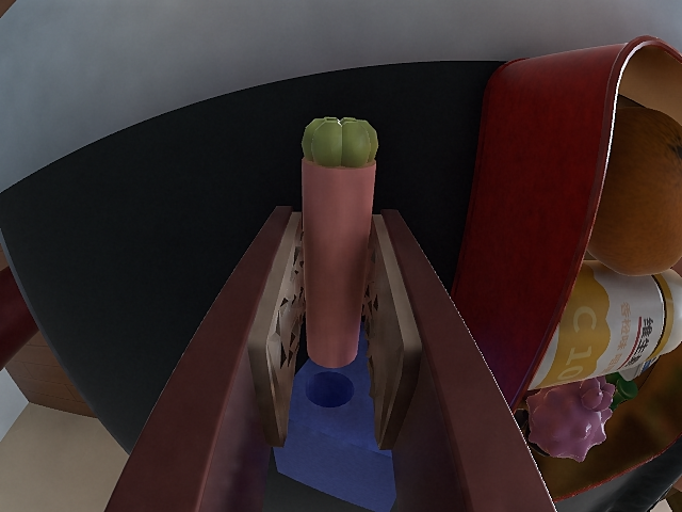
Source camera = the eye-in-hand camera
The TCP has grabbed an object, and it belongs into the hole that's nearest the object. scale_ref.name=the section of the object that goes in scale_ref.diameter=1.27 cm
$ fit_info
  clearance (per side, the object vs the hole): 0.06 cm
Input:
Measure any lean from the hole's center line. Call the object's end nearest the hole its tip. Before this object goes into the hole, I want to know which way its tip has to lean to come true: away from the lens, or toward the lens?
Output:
Toward the lens
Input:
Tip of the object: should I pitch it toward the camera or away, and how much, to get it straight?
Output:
Toward, 5.7°
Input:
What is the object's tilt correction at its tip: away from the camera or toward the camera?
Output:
The tip needs 5.7° toward the camera.
